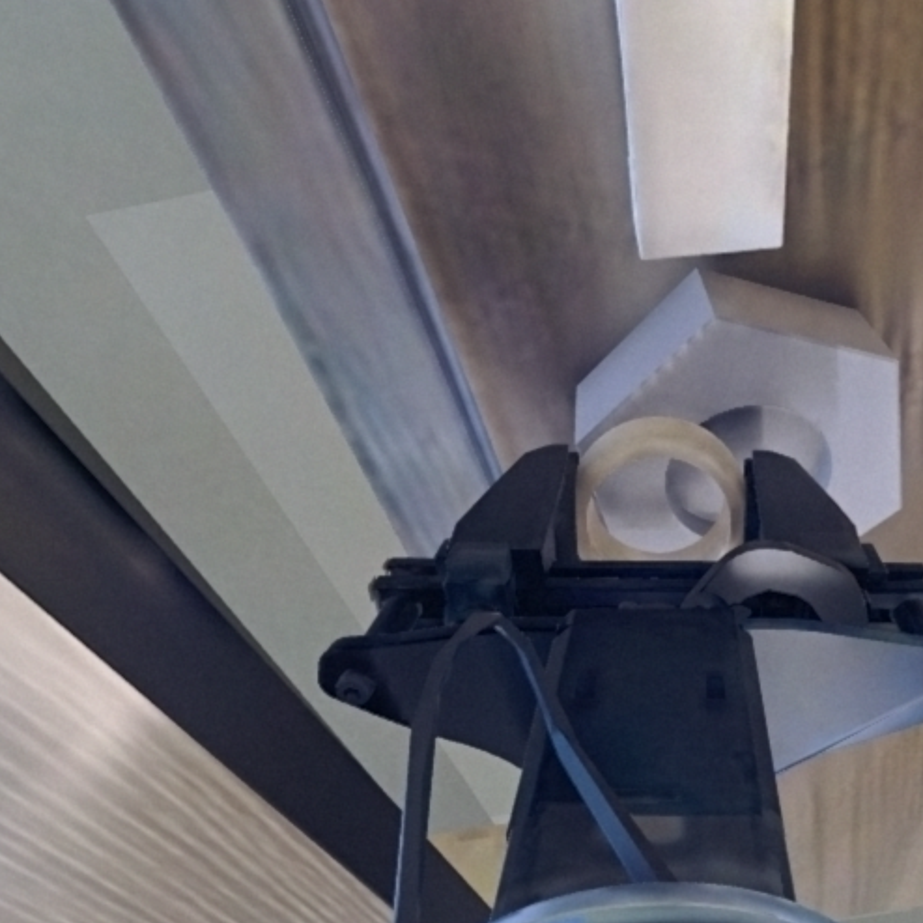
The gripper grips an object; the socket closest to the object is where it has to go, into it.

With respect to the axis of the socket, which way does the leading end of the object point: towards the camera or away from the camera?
away

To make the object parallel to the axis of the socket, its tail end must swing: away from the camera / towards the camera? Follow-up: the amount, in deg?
away, 12 degrees

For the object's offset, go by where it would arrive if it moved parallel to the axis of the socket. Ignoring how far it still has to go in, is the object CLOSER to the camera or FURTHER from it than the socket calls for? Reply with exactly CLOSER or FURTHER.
CLOSER

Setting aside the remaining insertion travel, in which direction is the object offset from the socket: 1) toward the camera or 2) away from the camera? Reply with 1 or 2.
1

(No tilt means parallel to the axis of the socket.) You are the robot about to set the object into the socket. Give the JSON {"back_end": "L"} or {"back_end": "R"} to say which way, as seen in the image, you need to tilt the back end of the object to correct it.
{"back_end": "R"}

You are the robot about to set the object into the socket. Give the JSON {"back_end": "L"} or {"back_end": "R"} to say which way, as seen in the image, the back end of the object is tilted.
{"back_end": "L"}
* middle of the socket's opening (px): (748, 479)
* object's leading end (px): (658, 495)
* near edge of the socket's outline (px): (736, 407)
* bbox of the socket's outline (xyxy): [664, 404, 832, 543]
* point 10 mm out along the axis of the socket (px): (756, 503)
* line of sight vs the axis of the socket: 37 degrees
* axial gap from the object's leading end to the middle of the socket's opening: 8.4 mm
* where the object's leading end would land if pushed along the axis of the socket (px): (655, 475)
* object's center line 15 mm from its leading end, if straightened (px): (663, 534)
